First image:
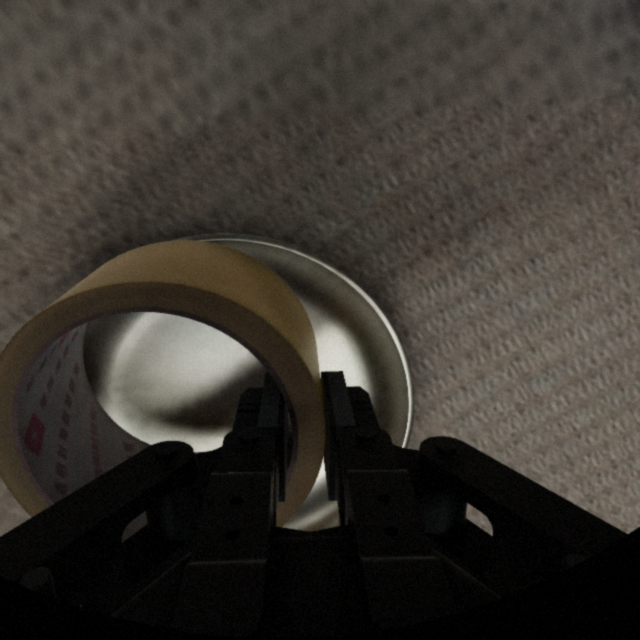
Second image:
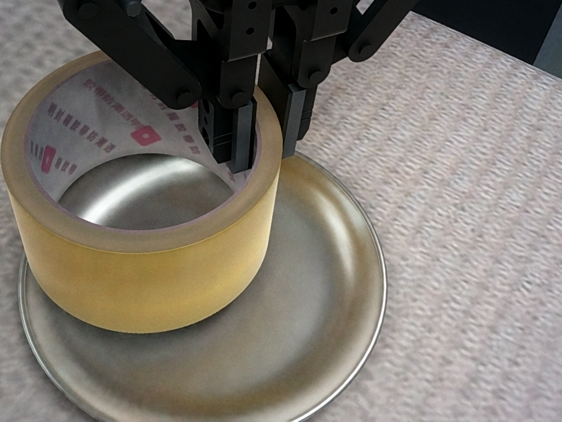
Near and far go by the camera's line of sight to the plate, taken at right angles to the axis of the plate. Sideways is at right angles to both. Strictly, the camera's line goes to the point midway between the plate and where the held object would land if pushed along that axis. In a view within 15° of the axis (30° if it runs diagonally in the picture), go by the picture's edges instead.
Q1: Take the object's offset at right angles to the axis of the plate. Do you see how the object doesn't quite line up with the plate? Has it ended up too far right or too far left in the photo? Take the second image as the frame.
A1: It's ended up too far left.
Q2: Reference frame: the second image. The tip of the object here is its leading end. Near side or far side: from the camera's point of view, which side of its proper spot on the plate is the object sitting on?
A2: Far side
